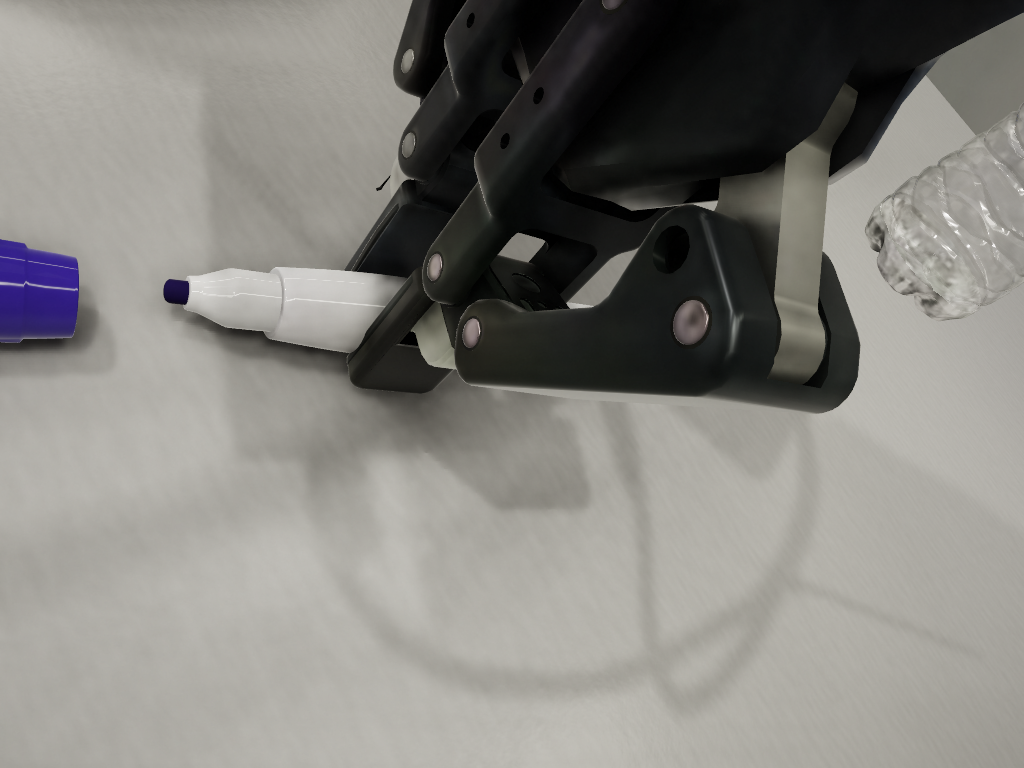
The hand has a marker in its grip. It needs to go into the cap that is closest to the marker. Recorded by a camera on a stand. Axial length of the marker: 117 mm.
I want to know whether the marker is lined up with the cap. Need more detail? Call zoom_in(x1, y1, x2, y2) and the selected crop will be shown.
zoom_in(0, 60, 360, 420)
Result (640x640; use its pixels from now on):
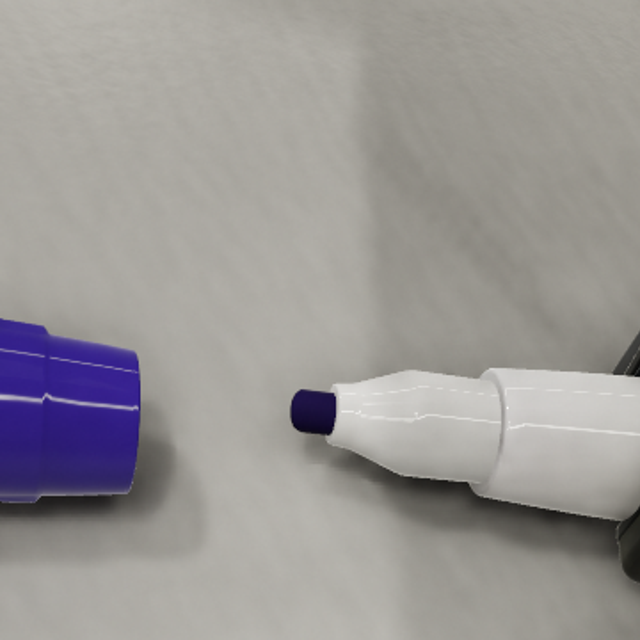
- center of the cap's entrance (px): x=131, y=422
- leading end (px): x=287, y=408
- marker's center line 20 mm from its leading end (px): x=472, y=430
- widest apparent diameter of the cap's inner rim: 123 px
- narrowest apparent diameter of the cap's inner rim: 15 px
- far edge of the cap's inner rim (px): x=124, y=421
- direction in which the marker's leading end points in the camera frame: [-0.82, -0.06, -0.57]
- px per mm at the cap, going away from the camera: 1.2
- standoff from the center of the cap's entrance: 15 mm
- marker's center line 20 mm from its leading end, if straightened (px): x=472, y=426
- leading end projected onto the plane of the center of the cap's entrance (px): x=130, y=393
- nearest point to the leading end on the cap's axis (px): x=289, y=436
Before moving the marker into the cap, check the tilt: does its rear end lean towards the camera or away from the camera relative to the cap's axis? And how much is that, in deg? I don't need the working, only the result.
0 deg
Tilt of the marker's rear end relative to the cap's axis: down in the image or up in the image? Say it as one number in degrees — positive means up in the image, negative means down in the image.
-1
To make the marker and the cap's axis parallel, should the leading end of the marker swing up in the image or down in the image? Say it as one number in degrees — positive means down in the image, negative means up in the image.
1
